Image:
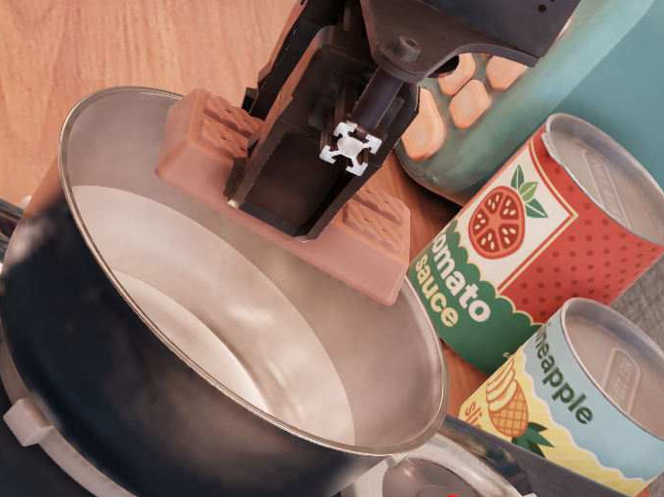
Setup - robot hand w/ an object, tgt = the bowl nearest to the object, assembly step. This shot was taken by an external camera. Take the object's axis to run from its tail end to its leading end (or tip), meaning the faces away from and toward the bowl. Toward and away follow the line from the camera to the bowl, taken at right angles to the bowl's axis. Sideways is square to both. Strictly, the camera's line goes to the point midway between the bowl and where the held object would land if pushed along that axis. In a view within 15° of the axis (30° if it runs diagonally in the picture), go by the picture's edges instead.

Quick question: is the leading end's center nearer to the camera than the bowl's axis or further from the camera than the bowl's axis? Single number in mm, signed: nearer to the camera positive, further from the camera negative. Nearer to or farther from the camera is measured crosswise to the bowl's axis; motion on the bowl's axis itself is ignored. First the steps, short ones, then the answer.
Leading end at (279,207), bowl at (263,262)
Gap along the axis ≈ 5.5 mm
Pushed straight in, it lands at (265,221)
Its miss has a component of 31.3 px further from the camera
Scale that way ≈ 1.86 px/mm
Offset = 31.3 / 1.86 = 16.8 mm
Answer: -16.8

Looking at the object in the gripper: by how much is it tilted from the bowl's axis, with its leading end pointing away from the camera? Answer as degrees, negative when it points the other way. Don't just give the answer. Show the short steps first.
If it were straight, the object would be seen about 64° from end-on
It's seen about 62° from end-on
Its tail end leans 64 - 62 = 2° nearer to the camera, so its leading end points further from the camera
Answer: 2

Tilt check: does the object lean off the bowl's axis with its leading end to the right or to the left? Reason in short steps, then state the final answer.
Leading end at (279,207)
10 mm back along its center line: (300,178)
If it were straight, that would be at (303,179)
The difference has a component of 3.3 px to the left
At about 4.07 px/mm, that's 3.3 / 4.07 = 0.8 mm
Its tail end leans asin(0.8 / 10) = 5° that way, so its leading end points to the right
Answer: right

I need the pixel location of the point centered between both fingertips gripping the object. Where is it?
(279,180)

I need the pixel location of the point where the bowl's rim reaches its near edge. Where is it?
(183,353)

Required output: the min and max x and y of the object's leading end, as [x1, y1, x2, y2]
[152, 106, 394, 310]

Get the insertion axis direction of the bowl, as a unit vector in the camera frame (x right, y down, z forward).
[-0.60, 0.65, 0.46]

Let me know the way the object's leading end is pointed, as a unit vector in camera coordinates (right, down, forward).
[-0.53, 0.69, 0.49]
